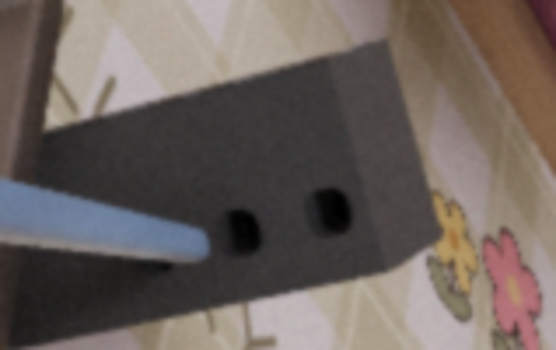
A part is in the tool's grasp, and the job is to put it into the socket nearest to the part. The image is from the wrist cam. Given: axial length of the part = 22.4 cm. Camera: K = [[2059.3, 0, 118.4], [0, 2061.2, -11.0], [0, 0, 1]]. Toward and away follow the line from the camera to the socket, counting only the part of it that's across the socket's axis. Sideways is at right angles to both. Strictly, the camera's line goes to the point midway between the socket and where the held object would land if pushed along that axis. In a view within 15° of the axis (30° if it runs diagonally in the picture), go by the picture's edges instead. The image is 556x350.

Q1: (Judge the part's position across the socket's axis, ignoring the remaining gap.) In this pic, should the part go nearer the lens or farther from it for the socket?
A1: Nearer
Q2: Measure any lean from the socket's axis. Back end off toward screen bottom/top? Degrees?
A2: Toward screen top, 9°
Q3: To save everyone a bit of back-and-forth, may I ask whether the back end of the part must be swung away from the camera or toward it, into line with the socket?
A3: Away
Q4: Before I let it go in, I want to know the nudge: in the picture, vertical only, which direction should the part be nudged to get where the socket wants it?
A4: Down
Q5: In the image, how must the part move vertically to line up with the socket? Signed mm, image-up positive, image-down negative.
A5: -1.2 mm
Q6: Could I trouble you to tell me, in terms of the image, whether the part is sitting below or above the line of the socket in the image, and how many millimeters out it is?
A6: Above, 1.2 mm
